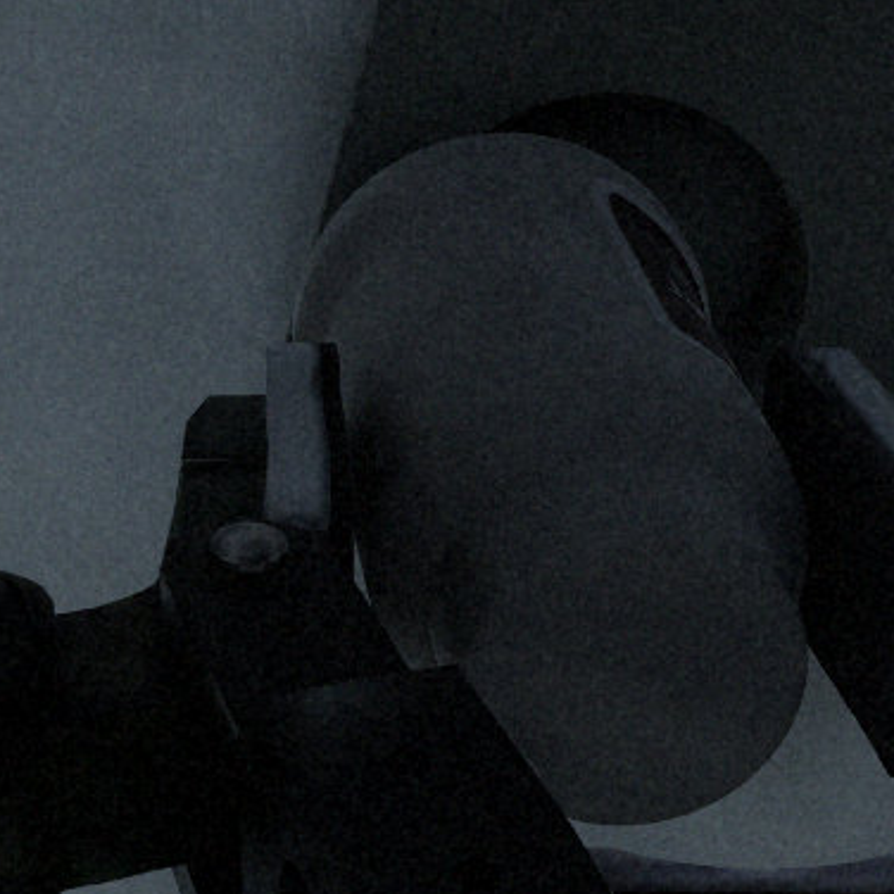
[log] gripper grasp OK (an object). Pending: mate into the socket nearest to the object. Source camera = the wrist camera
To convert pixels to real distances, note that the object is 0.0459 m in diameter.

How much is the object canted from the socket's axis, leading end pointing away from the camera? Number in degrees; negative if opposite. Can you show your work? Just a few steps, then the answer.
If it were straight, the object would be seen about 24° from end-on
It's seen about 23° from end-on
Its rear end leans 24 - 23 = 1° nearer to the camera, so its leading end points further from the camera
So: 1

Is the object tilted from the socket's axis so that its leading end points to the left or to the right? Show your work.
Leading end at (493, 324)
50 mm back along its center line: (573, 544)
If it were straight, that would be at (498, 563)
The difference has a component of 75.7 px to the right
At about 11.78 px/mm, that's 75.7 / 11.78 = 6.4 mm
Its rear end leans asin(6.4 / 50) = 7° that way, so its leading end points to the left
So: left

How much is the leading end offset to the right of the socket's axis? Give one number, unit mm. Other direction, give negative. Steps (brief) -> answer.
Leading end at (493, 324), socket at (603, 283)
Gap along the axis ≈ 13.0 mm
Pushed straight in, it lands at (492, 279)
Its miss has a component of 110.3 px to the left
Scale that way ≈ 8.49 px/mm
Offset = 110.3 / 8.49 = 13.0 mm
So: -13.0

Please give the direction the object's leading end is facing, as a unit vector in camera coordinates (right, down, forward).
[0.00, -0.30, 0.95]

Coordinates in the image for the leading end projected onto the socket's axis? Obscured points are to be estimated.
(611, 328)
